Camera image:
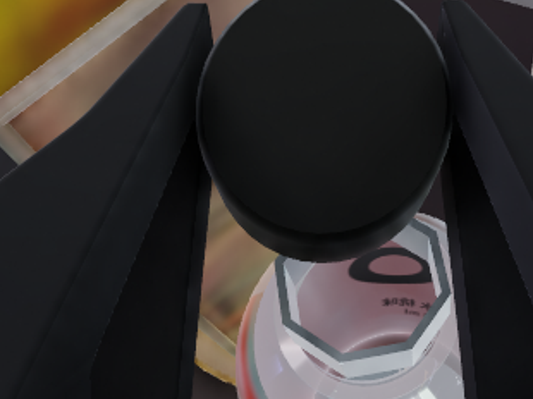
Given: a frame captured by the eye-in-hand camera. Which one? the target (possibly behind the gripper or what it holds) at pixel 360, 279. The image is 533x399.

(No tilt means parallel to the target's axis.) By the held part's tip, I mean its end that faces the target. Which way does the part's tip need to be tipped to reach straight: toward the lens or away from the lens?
Toward the lens, by 14°.

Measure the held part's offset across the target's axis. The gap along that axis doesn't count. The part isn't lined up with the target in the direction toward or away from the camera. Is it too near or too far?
Too far

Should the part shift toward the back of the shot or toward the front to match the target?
Toward the front

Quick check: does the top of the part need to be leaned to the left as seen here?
Yes.
